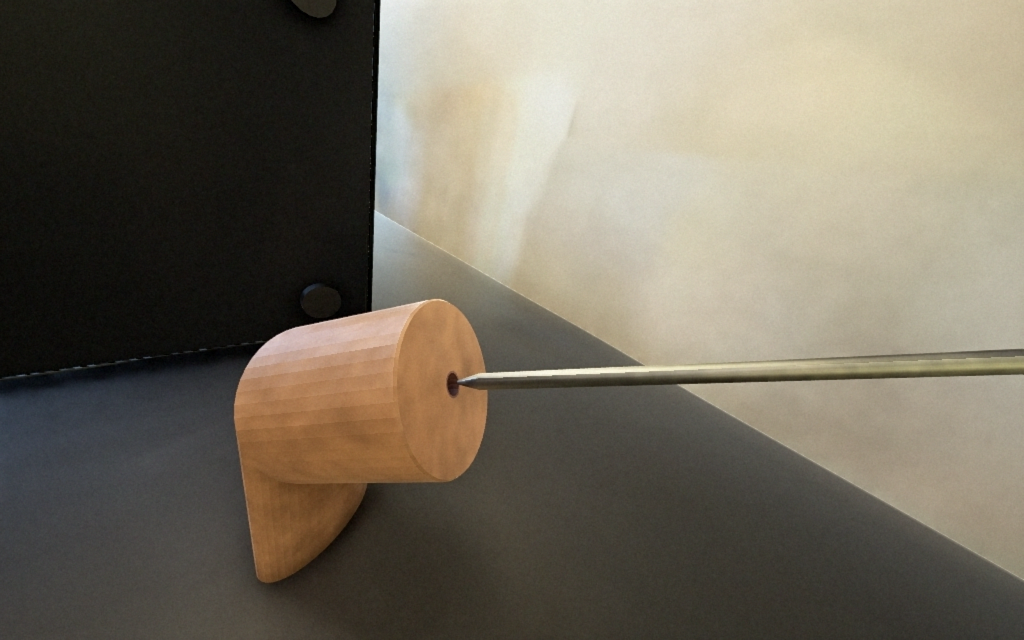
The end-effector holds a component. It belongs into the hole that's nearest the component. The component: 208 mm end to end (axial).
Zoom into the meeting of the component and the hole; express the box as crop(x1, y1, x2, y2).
crop(420, 310, 560, 450)
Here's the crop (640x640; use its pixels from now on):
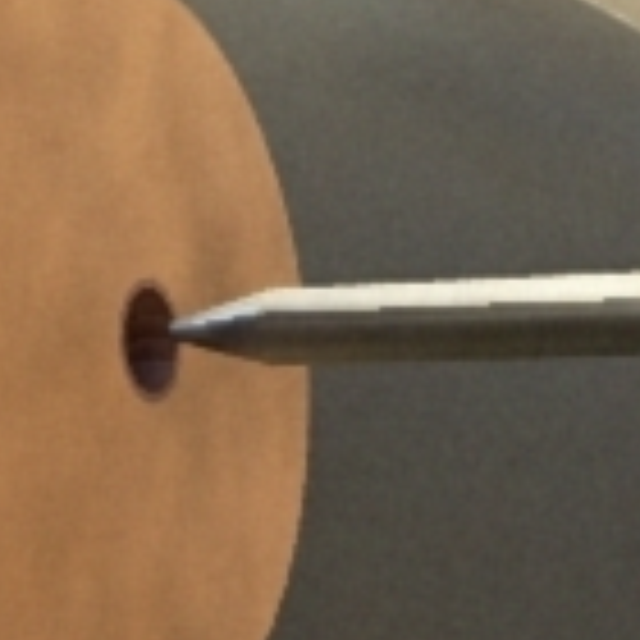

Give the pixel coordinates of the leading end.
[174, 331]

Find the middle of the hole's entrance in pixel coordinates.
[151, 340]

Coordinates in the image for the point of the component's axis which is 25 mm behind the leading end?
[618, 315]

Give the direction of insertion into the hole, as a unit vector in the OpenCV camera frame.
[-0.94, 0.16, 0.30]

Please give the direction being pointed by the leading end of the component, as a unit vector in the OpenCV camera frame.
[-0.95, 0.09, 0.31]

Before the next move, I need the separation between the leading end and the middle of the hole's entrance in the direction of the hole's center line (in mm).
0.5 mm

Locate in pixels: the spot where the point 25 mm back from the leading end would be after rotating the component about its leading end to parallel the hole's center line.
[615, 281]

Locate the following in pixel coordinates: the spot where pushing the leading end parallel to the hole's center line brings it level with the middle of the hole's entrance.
[166, 332]

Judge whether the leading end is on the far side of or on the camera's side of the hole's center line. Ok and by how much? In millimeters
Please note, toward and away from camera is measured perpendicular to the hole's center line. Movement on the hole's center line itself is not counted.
Far side, 1.7 mm

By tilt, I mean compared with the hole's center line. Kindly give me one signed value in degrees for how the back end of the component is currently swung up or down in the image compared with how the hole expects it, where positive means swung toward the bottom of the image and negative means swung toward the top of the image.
+4°

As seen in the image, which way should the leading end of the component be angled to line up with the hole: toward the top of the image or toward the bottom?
bottom
